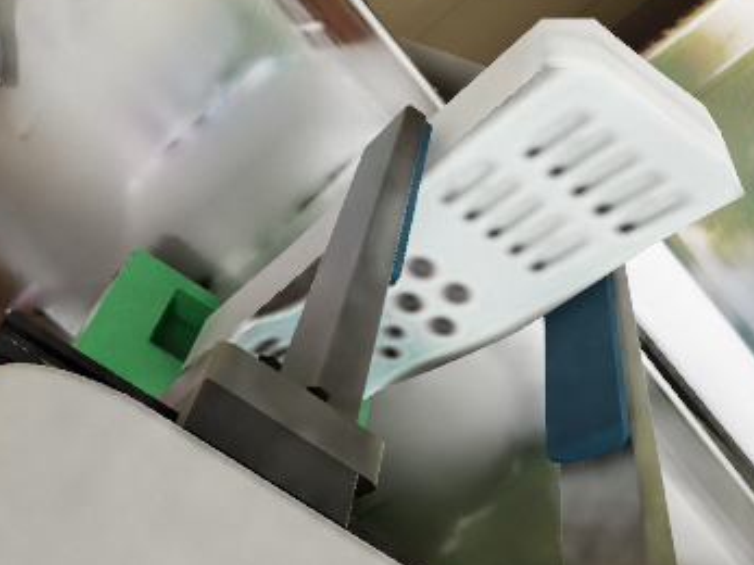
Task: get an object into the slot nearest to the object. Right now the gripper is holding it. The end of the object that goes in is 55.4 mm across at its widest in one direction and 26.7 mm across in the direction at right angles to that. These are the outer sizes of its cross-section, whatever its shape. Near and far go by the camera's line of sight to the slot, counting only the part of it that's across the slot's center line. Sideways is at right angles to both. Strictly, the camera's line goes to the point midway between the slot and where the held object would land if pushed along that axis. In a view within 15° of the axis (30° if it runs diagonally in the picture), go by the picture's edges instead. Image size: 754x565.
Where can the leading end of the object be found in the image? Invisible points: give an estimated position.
(252, 382)
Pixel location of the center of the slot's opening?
(222, 349)
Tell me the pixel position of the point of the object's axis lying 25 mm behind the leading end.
(287, 357)
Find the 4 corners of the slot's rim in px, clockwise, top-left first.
(176, 286), (289, 357), (270, 416), (147, 340)
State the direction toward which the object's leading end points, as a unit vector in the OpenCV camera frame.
[-0.54, 0.58, 0.61]
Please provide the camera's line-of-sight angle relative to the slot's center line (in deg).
35.1°
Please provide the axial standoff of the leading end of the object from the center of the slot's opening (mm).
6.1 mm
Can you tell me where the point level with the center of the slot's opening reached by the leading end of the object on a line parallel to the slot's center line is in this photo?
(244, 388)
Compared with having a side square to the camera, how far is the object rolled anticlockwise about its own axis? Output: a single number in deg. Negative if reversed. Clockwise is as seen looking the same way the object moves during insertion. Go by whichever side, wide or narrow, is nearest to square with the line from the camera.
30.6
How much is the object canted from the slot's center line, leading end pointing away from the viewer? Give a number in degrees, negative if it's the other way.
-1.7
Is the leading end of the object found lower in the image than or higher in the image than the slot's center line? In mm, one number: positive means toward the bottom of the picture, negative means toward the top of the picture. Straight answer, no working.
17.0
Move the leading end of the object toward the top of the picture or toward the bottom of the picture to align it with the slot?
up
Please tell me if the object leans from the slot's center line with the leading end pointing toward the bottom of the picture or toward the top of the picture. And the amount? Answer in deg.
up, 1.4°
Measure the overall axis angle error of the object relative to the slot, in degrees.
2.2°
